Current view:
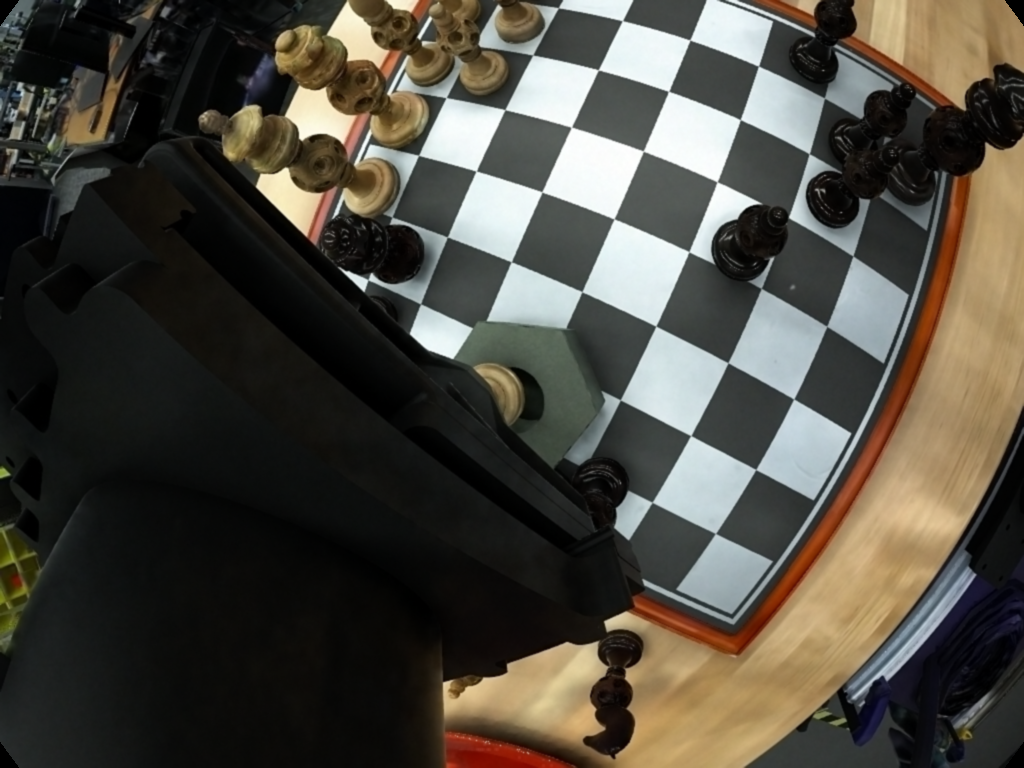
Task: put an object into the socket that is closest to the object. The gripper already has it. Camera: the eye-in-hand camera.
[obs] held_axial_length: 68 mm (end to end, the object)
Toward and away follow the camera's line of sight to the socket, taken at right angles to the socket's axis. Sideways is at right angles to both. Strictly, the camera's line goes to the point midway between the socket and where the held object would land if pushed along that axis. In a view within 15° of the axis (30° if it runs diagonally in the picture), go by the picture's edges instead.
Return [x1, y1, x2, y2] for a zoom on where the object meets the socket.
[430, 330, 580, 480]
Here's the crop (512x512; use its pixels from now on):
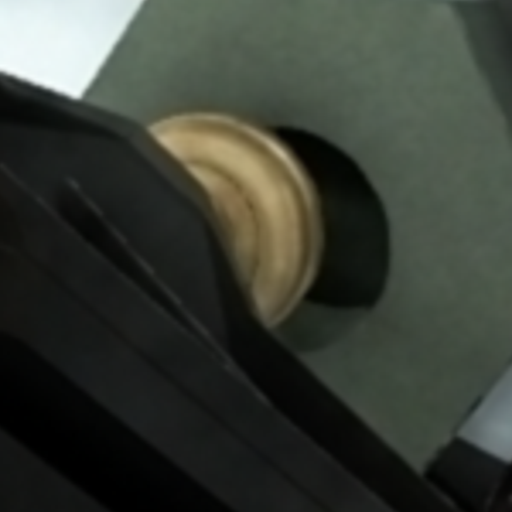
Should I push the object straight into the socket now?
Not yet. Move the object 0.52 cm down in the image and 0.43 cm closer to the camera. Then guide it straight in.
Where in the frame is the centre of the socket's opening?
(278, 241)
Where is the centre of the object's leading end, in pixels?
(219, 223)
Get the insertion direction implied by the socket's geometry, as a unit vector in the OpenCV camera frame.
[0.30, -0.12, 0.95]
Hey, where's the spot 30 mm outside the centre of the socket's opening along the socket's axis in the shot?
(194, 285)
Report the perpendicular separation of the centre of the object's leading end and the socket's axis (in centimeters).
0.68
